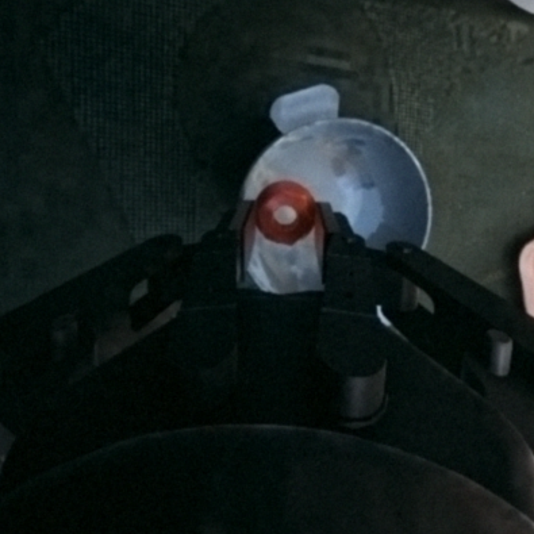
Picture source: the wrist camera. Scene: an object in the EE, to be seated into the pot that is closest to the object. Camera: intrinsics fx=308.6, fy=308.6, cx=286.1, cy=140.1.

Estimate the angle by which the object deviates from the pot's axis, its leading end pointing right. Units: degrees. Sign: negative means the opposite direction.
+10
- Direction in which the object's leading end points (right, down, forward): [0.01, -0.03, 1.00]
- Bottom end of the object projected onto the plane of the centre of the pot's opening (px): (282, 207)
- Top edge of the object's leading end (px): (285, 180)
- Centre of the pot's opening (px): (339, 219)
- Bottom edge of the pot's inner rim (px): (338, 314)
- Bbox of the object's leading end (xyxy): [253, 180, 317, 243]
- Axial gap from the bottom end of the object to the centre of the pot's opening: 0.9 cm
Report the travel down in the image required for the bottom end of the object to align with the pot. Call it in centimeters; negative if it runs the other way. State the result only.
+0.9
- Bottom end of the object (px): (285, 212)
